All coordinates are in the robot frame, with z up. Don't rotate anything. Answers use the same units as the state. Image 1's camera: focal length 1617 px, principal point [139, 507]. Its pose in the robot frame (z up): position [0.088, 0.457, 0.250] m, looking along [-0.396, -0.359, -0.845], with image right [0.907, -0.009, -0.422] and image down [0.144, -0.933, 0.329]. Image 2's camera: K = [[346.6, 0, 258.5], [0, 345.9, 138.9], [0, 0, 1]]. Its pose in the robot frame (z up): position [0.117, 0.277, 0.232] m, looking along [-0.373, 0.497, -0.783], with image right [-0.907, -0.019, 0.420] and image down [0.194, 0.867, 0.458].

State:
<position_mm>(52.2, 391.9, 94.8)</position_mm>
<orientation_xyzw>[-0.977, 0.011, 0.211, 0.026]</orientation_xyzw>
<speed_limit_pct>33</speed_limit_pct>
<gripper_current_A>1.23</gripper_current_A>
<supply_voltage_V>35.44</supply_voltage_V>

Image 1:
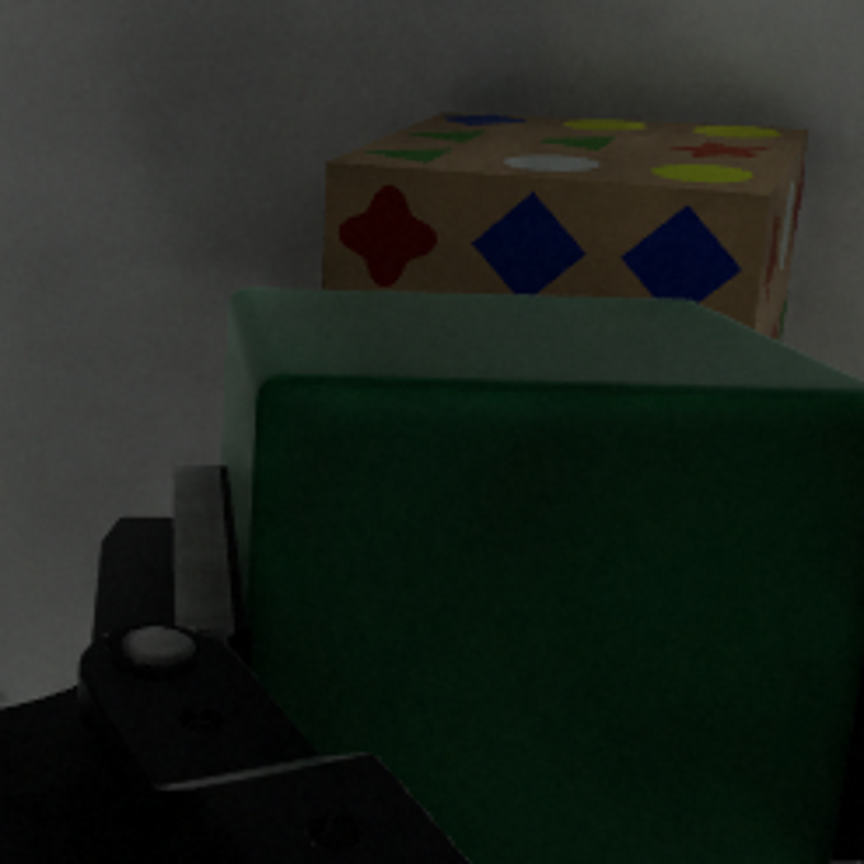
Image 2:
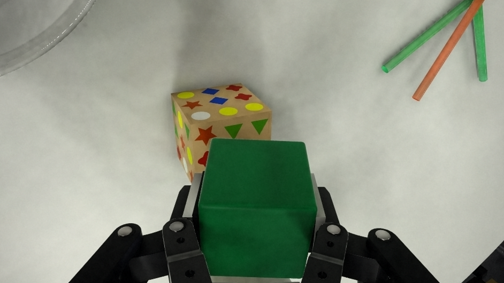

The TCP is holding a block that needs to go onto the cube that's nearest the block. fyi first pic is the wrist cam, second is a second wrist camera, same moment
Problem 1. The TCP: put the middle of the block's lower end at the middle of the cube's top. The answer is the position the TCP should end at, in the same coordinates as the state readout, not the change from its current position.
(52.7, 397.4, 62.2)
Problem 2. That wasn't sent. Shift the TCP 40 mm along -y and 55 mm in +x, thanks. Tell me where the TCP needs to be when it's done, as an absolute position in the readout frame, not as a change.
(107.2, 351.9, 94.8)
